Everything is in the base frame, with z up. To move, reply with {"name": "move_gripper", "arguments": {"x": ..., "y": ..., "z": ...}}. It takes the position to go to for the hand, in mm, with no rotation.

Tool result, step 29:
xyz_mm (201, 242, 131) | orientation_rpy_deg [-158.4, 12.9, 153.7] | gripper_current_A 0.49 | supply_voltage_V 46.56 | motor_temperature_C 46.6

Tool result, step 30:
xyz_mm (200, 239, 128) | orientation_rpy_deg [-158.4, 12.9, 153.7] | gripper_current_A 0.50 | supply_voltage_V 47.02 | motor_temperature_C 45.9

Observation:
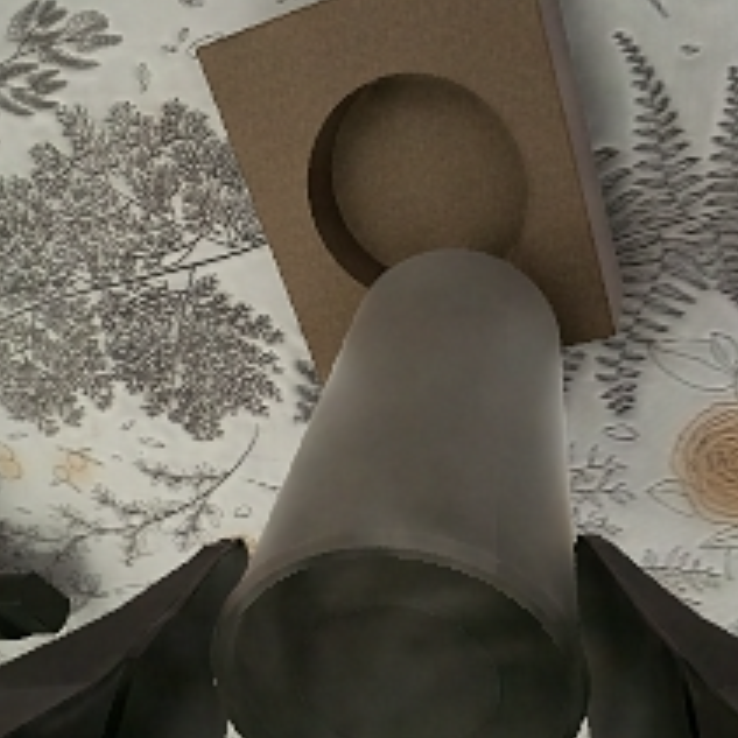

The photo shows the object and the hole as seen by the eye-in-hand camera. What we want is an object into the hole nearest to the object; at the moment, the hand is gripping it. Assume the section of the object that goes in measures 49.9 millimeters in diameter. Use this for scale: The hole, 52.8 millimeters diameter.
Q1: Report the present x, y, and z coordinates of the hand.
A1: (200, 239, 128)

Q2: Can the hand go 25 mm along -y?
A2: {"name": "move_gripper", "arguments": {"x": 200, "y": 214, "z": 128}}

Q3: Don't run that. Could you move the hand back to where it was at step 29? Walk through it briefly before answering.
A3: Now at (200, 239, 128)
Move by (1, 3, 3)
x: 200 + 1 = 201
y: 239 + 3 = 242
z: 128 + 3 = 131
Answer: {"name": "move_gripper", "arguments": {"x": 201, "y": 242, "z": 131}}
